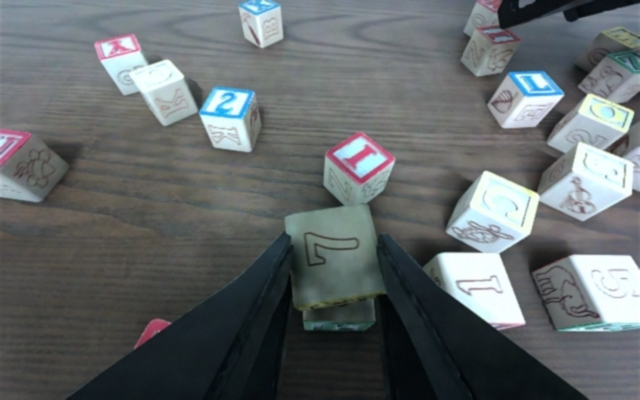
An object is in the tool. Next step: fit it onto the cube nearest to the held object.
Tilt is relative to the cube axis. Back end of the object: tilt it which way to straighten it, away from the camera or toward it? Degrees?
Away from the camera, 8°

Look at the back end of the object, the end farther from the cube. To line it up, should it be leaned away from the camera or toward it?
Away

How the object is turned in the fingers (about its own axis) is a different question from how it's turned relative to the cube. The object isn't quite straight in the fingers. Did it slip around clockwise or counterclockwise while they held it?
It slipped around counterclockwise, 11 degrees.

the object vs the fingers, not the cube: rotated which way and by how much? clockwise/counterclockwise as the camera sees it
counterclockwise, 11°

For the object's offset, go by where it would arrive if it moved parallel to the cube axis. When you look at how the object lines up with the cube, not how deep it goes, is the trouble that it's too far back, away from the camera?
Yes

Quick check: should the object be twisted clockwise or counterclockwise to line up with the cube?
clockwise

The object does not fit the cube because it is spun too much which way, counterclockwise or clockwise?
counterclockwise
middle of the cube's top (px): (338, 283)
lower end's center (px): (331, 267)
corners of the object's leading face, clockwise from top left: (293, 238), (358, 228), (373, 299), (301, 311)
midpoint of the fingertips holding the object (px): (335, 244)
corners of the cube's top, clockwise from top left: (306, 250), (369, 251), (375, 322), (304, 321)
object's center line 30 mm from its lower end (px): (334, 250)
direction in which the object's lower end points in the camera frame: [0.01, 0.41, 0.91]
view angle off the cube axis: 16°
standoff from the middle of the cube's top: 4 mm
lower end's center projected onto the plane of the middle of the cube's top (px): (331, 270)
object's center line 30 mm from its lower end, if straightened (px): (337, 238)
